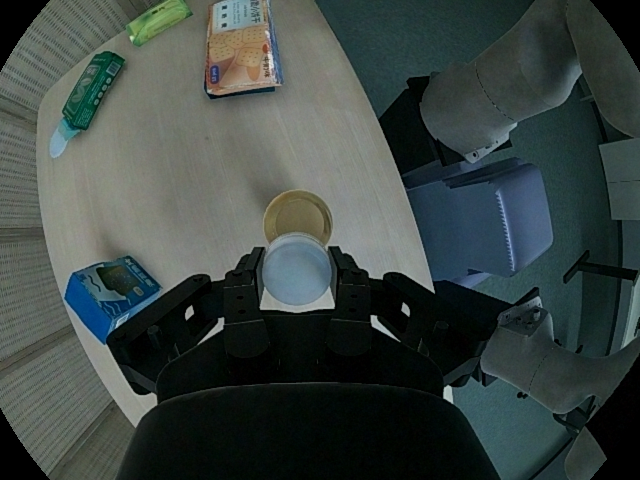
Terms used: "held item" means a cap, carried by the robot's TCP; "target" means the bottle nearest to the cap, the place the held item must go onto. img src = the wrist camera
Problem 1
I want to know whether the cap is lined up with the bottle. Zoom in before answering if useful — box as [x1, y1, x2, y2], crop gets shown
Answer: [190, 190, 370, 370]
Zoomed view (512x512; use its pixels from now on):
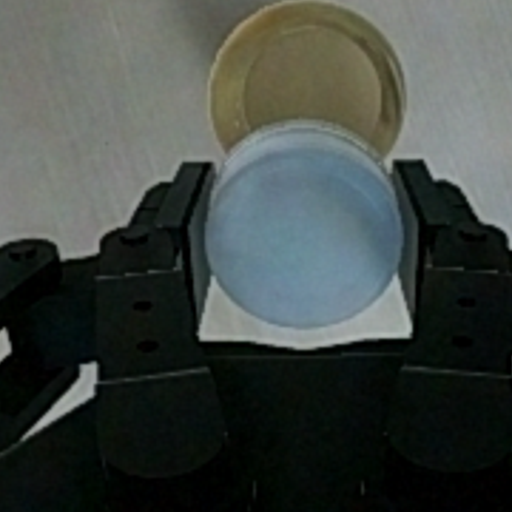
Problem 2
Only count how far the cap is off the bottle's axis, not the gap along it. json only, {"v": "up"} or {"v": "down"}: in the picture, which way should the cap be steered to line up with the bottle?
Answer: {"v": "up"}
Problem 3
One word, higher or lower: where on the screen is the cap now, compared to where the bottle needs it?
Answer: lower
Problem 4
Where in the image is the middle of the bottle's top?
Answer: (312, 98)
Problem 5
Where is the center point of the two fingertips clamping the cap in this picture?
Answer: (303, 210)
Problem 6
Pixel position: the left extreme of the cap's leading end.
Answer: (210, 208)
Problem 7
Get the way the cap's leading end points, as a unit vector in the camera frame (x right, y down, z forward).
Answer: [-0.10, -0.30, 0.95]
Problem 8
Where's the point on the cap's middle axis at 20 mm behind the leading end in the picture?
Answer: (304, 247)
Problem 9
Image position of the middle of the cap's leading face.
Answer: (303, 207)
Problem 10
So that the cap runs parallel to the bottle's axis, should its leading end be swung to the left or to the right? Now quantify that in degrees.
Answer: Left, 1°
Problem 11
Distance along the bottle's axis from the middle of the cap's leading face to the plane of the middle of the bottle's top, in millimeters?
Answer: Hard to tell from nearly end-on: about 19 to 38 mm. A side view would settle it.
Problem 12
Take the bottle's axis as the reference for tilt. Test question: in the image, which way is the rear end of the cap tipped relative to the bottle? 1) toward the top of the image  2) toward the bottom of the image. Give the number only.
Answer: 2
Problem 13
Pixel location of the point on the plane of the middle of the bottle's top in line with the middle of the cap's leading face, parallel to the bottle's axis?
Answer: (301, 193)
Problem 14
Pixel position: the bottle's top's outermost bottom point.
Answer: (312, 168)
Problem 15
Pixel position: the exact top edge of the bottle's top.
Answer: (312, 28)
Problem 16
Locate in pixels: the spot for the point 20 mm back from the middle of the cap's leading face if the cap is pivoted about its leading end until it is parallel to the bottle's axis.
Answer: (305, 223)
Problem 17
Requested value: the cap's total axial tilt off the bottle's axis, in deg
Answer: 14°
